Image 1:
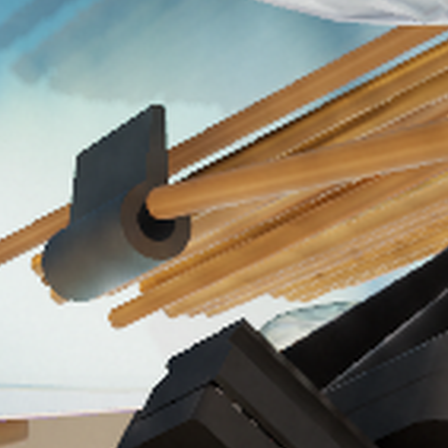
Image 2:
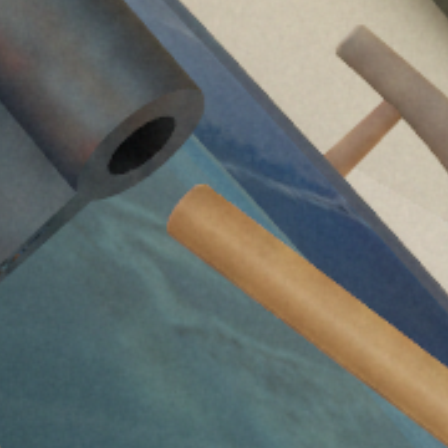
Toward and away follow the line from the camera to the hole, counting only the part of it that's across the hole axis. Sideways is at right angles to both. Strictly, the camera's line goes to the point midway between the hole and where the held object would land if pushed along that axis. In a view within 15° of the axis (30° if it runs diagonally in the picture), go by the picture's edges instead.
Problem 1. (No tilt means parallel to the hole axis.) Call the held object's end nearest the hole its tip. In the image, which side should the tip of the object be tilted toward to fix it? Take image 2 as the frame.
Right

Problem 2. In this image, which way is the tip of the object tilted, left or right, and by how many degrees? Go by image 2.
Left, 12 degrees

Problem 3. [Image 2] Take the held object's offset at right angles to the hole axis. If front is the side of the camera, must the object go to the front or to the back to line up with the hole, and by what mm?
To the front, 3 mm.

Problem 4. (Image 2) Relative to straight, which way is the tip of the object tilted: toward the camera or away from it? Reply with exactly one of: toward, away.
toward

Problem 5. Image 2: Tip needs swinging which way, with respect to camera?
Away from the camera.

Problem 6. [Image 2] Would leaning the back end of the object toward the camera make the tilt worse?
No
